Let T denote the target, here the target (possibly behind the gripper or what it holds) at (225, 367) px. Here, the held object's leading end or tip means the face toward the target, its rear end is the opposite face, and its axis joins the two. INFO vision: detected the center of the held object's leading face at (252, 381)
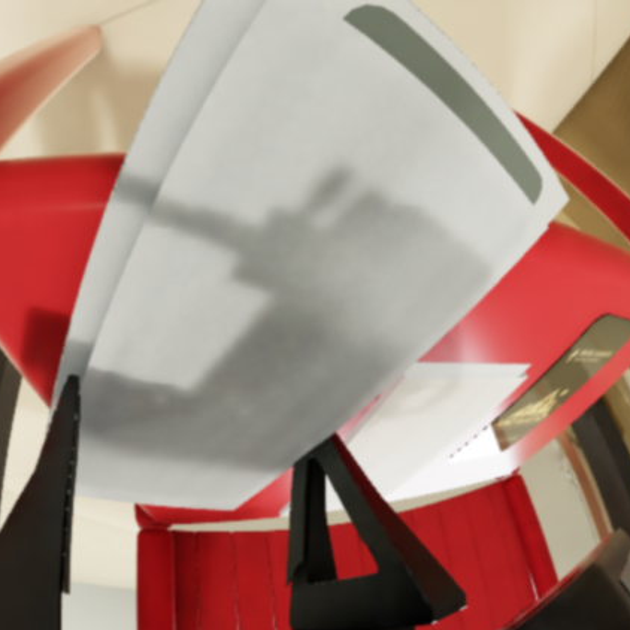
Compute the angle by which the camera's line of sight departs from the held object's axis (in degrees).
53°
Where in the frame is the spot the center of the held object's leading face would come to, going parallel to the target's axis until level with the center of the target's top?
(250, 365)
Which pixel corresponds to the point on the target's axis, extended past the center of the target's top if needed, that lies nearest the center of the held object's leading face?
(227, 382)
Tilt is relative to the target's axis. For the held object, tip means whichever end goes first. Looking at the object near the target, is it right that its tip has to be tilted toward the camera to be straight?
Yes
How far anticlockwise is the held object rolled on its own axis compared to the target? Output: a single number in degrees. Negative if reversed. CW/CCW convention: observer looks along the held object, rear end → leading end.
-1
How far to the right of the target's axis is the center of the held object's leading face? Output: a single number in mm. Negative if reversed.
6.6
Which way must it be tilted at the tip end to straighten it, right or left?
right
